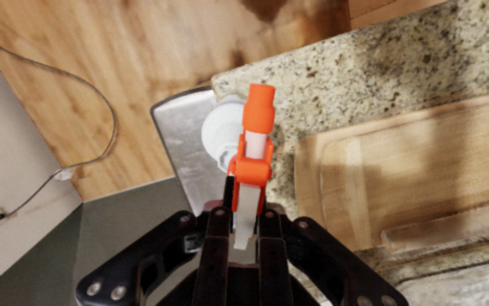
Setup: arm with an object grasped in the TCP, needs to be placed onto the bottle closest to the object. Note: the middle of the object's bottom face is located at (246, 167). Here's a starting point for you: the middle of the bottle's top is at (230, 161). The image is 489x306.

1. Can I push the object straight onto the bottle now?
Not yet. Tilt the object's back end 2° right, pivoting on its leading end. Move the object 15 mm left and 3 mm farther from the camera. Then guide it straight on.
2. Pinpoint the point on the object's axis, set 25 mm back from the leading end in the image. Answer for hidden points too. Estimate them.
(246, 180)
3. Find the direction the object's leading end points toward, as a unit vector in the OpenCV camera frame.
[0.02, -0.36, 0.93]
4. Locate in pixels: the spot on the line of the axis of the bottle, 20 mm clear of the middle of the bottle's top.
(229, 169)
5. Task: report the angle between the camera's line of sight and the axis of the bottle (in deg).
23
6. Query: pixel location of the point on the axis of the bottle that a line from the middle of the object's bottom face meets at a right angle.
(229, 170)
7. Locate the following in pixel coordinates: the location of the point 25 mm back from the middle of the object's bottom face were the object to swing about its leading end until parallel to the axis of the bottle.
(247, 180)
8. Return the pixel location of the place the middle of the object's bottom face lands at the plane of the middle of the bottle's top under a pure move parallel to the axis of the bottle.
(245, 158)
